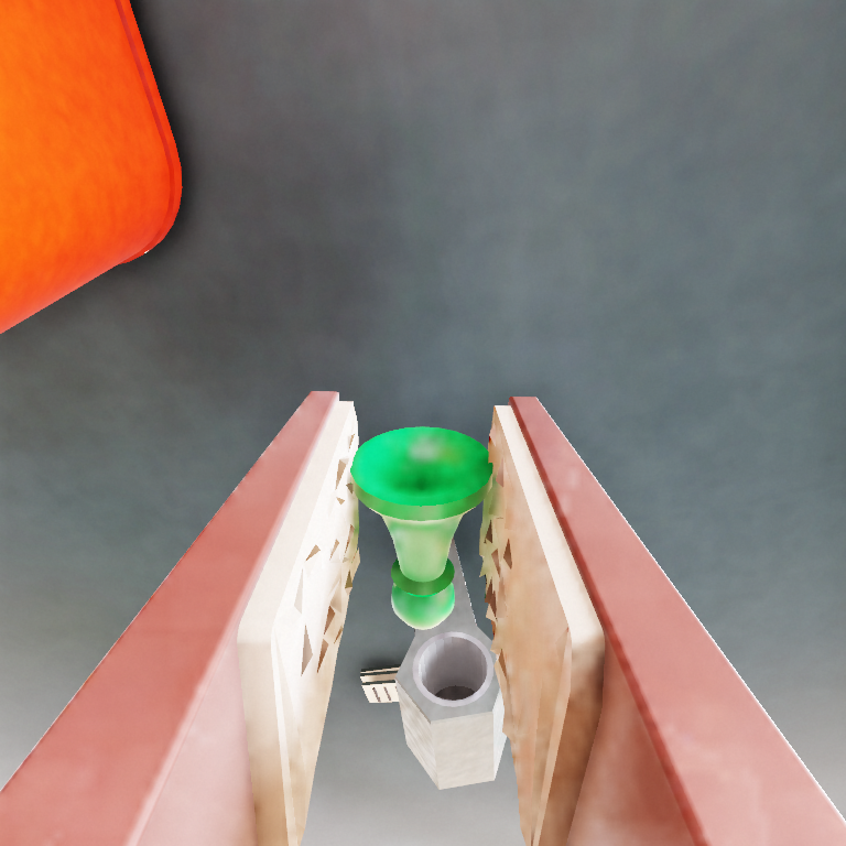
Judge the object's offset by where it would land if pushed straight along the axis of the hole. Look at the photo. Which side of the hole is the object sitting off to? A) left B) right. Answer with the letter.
A
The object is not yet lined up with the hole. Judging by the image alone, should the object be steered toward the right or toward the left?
Toward the right
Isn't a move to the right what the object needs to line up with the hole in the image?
Yes
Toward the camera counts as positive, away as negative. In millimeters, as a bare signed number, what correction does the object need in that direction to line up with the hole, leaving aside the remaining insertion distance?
-6.5
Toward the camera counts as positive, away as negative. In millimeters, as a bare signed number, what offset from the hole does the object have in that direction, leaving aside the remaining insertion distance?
6.5
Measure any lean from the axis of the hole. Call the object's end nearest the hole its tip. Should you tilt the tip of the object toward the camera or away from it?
away
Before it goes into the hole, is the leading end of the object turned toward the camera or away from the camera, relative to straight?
toward
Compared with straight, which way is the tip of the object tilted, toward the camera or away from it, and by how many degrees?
Toward the camera, 3°
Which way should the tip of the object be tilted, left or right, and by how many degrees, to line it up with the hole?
Right, 4 degrees
